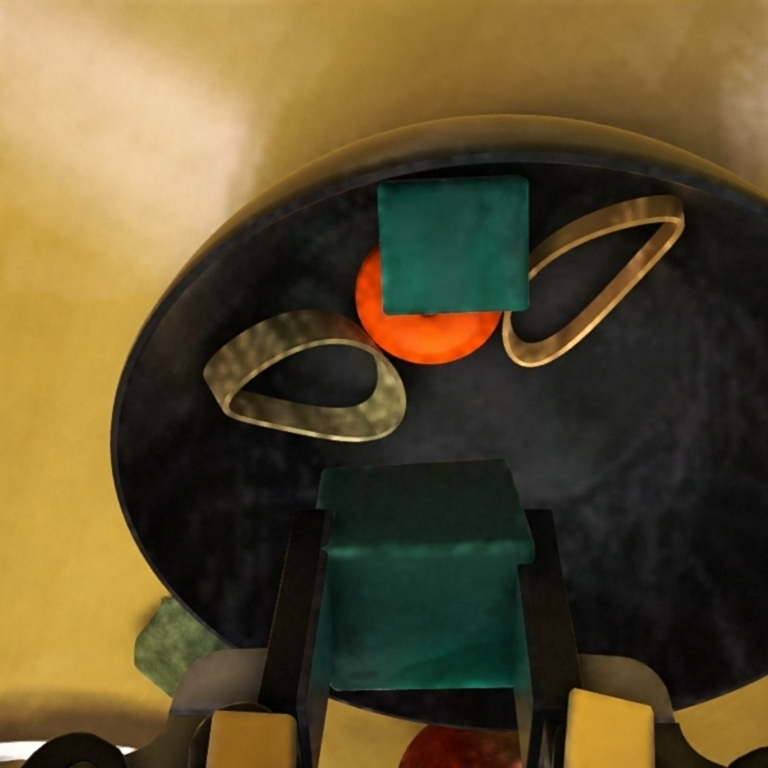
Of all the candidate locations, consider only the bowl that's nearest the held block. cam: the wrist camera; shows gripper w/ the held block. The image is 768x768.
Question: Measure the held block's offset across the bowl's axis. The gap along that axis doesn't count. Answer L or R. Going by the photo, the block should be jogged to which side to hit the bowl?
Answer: R
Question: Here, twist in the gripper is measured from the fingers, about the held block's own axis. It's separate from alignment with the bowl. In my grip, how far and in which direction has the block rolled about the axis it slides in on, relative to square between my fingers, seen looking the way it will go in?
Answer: 5° counterclockwise
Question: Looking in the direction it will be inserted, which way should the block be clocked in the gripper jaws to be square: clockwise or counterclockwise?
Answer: Clockwise
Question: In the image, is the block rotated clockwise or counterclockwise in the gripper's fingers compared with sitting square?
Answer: counterclockwise
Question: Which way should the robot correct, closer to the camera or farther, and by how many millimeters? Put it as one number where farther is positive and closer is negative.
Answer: +13 mm
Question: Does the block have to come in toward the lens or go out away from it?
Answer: out
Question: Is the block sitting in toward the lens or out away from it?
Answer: in
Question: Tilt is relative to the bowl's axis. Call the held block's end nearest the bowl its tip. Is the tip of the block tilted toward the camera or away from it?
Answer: away
